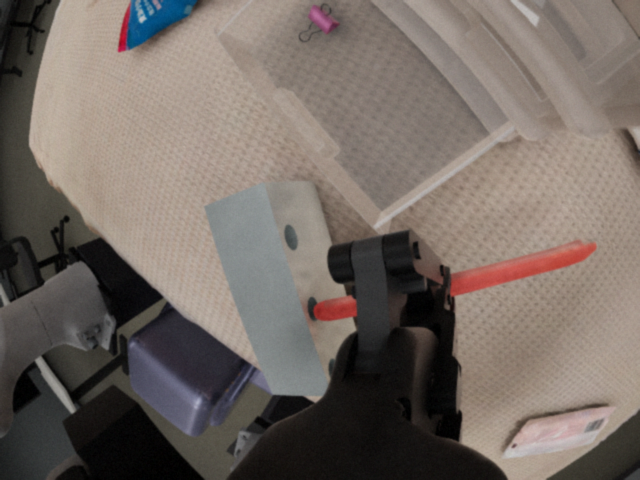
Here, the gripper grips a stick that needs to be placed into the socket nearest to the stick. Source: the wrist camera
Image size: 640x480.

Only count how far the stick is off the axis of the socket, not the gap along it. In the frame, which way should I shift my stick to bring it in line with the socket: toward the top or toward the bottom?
top
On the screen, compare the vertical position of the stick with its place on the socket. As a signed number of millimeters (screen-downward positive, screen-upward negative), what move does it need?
-2.5 mm
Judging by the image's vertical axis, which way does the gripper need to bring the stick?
Up
